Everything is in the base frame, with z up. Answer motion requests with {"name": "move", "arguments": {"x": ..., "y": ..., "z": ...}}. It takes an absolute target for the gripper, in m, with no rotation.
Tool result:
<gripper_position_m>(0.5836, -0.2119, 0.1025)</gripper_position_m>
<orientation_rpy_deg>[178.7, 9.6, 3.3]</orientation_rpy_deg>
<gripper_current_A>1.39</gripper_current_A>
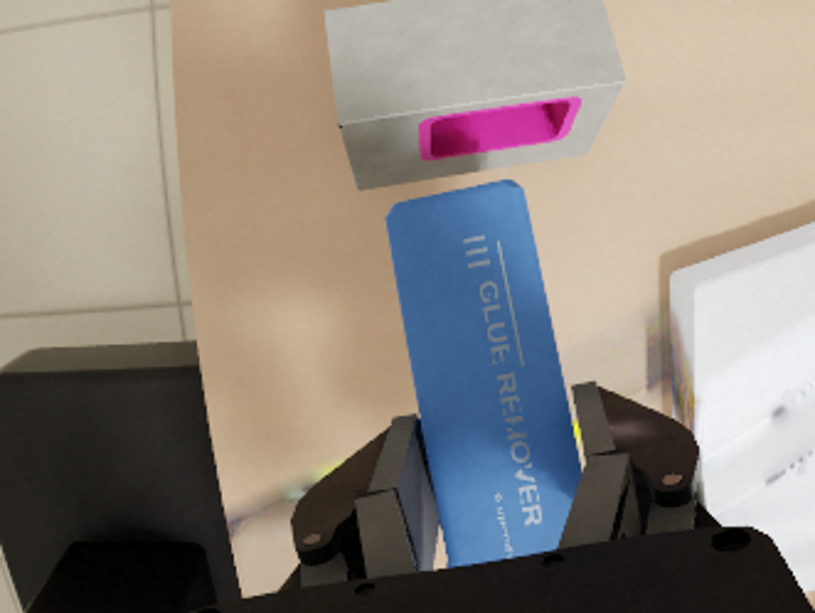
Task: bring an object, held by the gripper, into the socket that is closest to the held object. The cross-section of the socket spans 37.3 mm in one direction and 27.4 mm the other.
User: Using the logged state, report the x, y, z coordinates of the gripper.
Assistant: (0.5836, -0.2119, 0.1025)
